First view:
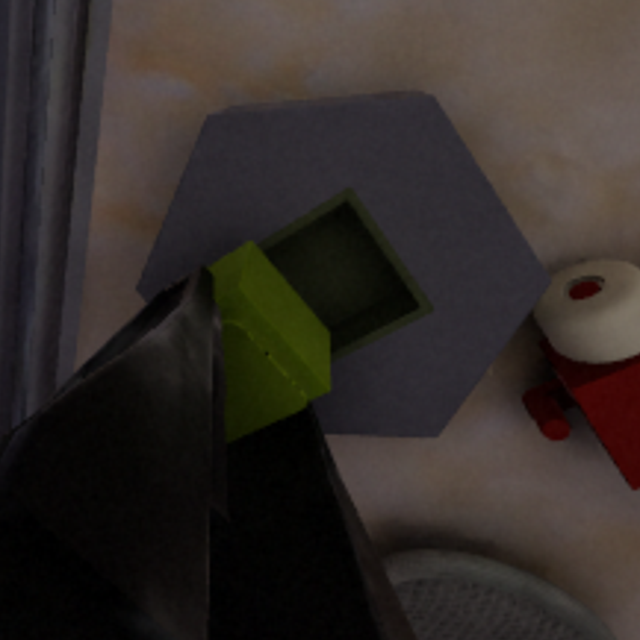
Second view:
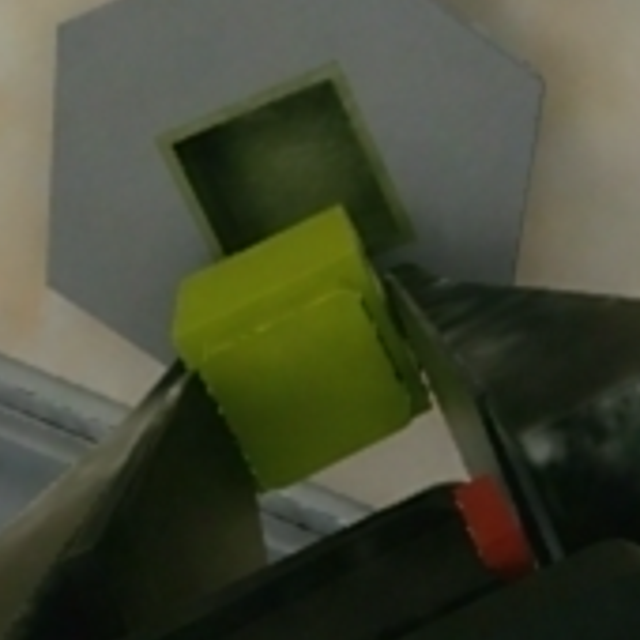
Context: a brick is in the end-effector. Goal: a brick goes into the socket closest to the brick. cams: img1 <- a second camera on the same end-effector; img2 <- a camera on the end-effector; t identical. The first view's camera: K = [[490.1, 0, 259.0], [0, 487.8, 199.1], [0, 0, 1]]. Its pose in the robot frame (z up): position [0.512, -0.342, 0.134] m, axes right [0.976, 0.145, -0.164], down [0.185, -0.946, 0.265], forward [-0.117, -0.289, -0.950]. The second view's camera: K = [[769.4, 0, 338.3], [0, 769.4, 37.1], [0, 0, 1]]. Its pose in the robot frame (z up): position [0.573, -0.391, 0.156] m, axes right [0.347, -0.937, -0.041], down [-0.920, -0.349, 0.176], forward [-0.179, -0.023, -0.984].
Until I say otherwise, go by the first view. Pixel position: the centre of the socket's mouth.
[327, 286]
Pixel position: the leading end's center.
[240, 316]
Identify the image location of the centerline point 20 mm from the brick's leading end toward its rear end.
[226, 375]
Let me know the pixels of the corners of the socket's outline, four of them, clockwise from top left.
[238, 266], [347, 199], [421, 307], [310, 364]
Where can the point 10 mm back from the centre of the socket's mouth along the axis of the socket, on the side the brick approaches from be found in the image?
[326, 305]
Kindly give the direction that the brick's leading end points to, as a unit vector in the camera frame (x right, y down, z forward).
[0.11, -0.42, 0.90]
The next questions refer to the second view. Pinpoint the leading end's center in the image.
[298, 314]
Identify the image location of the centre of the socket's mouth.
[286, 188]
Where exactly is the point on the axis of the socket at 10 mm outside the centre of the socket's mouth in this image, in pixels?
[279, 210]
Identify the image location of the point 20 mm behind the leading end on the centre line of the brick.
[307, 379]
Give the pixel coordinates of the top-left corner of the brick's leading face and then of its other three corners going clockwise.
[179, 280], [341, 202], [410, 346], [256, 422]
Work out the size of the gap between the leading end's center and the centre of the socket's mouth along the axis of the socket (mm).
6 mm
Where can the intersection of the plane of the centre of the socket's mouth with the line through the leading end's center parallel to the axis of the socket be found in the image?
[300, 298]
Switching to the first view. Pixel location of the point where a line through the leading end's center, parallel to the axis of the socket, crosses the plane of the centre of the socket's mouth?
[245, 305]
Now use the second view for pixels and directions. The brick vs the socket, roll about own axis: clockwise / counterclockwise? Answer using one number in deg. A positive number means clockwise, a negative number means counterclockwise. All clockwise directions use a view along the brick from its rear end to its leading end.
-1
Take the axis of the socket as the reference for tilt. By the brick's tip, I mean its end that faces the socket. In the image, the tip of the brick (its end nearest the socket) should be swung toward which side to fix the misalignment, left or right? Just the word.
right
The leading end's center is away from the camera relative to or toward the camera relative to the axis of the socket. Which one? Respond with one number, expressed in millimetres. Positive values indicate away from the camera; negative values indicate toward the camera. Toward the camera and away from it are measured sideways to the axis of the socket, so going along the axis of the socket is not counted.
21
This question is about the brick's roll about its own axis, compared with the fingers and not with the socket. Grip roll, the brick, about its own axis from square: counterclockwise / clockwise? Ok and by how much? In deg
counterclockwise, 2°
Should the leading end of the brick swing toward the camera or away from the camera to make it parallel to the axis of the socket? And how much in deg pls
toward, 3°
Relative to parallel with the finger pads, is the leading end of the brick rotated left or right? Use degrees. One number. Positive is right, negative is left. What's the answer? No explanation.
1
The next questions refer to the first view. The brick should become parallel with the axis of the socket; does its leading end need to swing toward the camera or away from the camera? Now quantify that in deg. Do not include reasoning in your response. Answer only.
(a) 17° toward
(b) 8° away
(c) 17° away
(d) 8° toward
b
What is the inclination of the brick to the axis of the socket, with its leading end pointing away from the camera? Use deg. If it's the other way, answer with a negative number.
-8
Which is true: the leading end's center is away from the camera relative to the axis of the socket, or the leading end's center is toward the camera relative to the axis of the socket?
away
